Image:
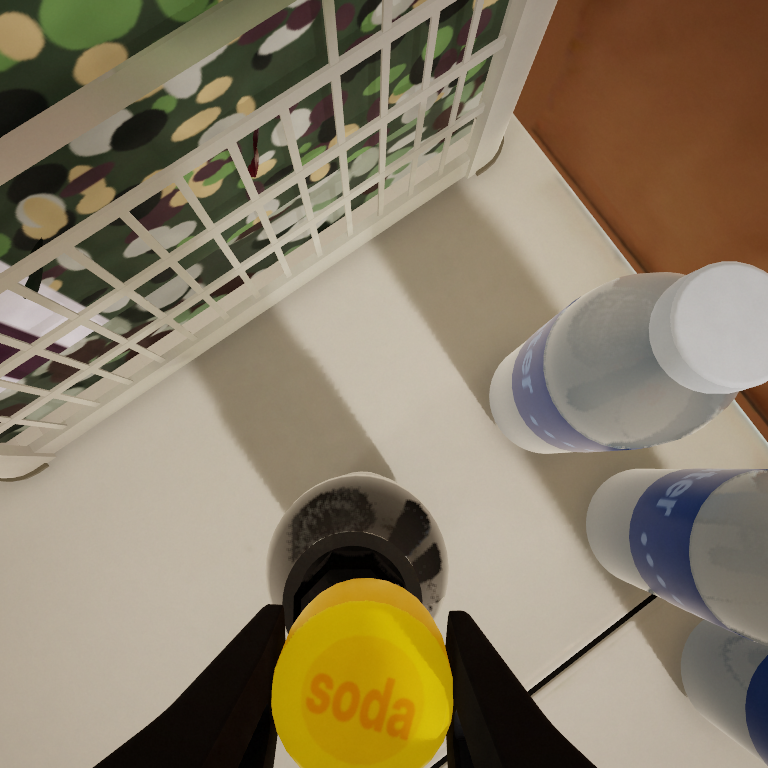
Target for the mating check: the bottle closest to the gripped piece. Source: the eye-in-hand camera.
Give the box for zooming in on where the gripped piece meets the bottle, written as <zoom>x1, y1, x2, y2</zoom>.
<zoom>240, 480, 520, 760</zoom>
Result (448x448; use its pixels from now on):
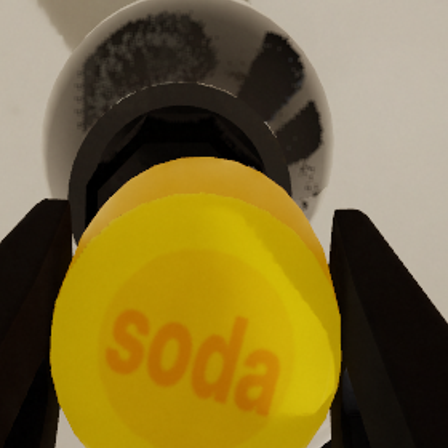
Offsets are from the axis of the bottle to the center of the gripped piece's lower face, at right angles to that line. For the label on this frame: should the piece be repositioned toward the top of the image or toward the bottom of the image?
Top
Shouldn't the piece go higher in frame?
Yes
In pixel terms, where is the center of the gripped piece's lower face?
(200, 283)
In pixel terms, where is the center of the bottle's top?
(176, 224)
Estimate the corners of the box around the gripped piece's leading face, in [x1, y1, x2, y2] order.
[76, 156, 323, 414]
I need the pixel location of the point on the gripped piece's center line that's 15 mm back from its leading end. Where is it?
(196, 333)
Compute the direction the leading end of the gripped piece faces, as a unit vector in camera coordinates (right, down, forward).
[-0.01, 0.11, 0.99]
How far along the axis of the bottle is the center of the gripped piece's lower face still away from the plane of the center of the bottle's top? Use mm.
Can't tell exactly when looking along the axis: roughly 0 to 12 mm. A side view would help.
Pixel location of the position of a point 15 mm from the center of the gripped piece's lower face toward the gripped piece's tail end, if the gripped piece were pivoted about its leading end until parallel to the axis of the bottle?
(198, 331)
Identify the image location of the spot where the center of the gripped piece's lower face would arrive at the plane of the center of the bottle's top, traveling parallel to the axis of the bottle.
(201, 265)
